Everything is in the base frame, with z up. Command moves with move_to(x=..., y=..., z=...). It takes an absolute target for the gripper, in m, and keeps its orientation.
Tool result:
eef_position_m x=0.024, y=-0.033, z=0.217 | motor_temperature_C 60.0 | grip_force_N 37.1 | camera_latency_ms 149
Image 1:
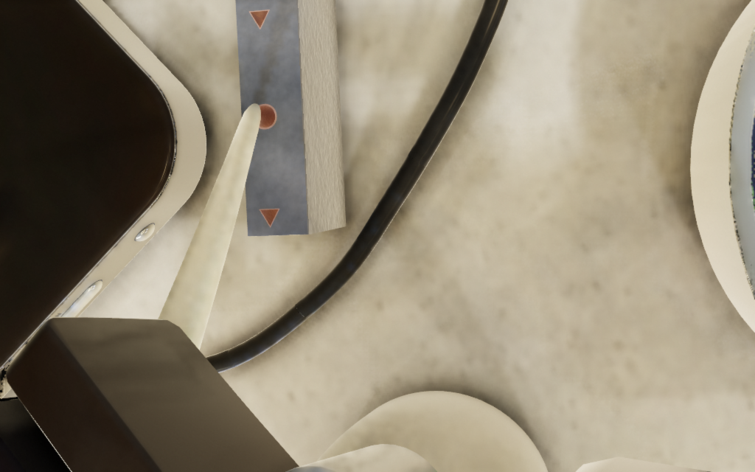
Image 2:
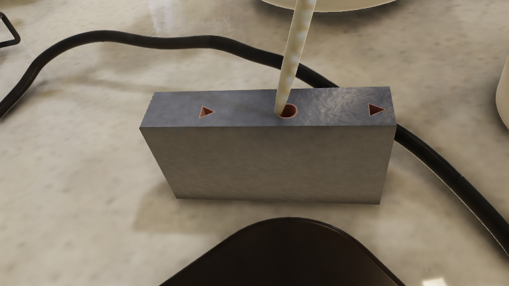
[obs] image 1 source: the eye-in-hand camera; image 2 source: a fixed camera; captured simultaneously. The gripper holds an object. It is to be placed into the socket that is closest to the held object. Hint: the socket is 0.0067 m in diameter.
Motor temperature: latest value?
60.0 C
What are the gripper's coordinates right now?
x=0.024, y=-0.033, z=0.217
